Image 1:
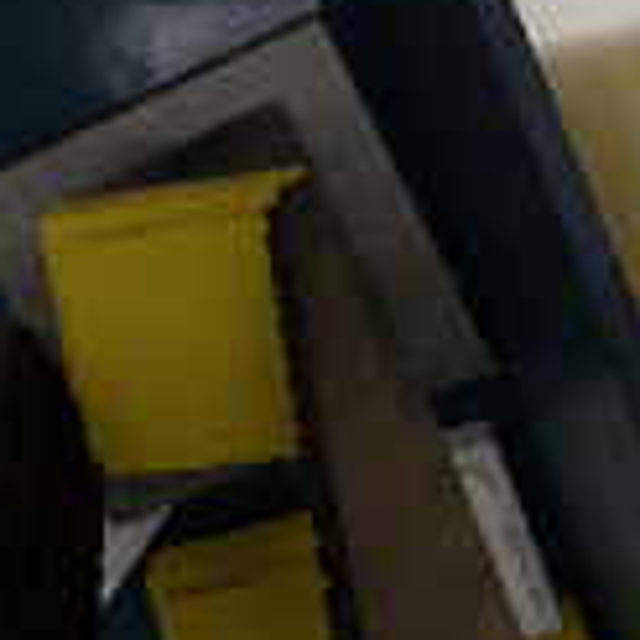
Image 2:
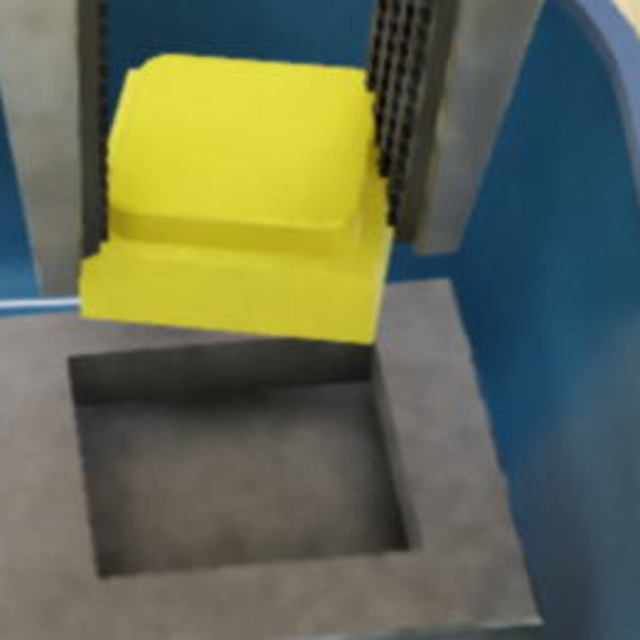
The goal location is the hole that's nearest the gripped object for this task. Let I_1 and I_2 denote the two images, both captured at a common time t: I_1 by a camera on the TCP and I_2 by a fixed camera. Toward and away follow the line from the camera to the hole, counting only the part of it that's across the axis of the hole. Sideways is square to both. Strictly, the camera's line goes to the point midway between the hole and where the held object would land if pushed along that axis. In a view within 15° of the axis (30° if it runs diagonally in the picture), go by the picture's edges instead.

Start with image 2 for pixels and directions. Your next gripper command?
Twist the gripped object 16° anticlockwise, as seen from its back end. Then guide it straight in.
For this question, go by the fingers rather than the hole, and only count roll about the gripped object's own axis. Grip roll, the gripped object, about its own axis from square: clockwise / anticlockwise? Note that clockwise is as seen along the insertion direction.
clockwise
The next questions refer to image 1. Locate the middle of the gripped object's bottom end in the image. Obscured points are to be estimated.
[201, 308]
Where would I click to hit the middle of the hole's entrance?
[224, 258]
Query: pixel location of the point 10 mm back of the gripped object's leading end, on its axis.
[189, 334]
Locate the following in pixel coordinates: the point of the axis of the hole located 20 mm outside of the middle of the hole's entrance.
[208, 296]
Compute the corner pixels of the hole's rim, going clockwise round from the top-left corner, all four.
[64, 198], [278, 96], [390, 321], [170, 418]
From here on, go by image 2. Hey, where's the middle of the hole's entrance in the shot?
[239, 449]
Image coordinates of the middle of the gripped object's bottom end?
[247, 235]
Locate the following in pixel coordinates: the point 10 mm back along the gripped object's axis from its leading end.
[246, 165]
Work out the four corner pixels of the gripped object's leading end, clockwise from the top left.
[132, 133], [408, 155], [372, 345], [80, 318]
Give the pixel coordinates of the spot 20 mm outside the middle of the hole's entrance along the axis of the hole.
[239, 320]
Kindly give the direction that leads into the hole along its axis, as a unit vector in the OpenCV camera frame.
[0.05, 0.75, 0.66]
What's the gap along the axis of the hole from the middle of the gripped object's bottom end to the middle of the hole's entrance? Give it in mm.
31.2 mm
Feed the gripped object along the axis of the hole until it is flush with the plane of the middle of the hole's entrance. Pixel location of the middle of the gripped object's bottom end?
[247, 440]
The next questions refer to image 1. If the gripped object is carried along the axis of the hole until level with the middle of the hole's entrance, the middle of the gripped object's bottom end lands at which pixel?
[227, 247]
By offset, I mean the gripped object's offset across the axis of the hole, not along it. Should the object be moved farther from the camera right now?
Yes
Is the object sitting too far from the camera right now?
No
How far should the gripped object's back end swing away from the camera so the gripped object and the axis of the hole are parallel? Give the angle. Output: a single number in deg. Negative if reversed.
-1
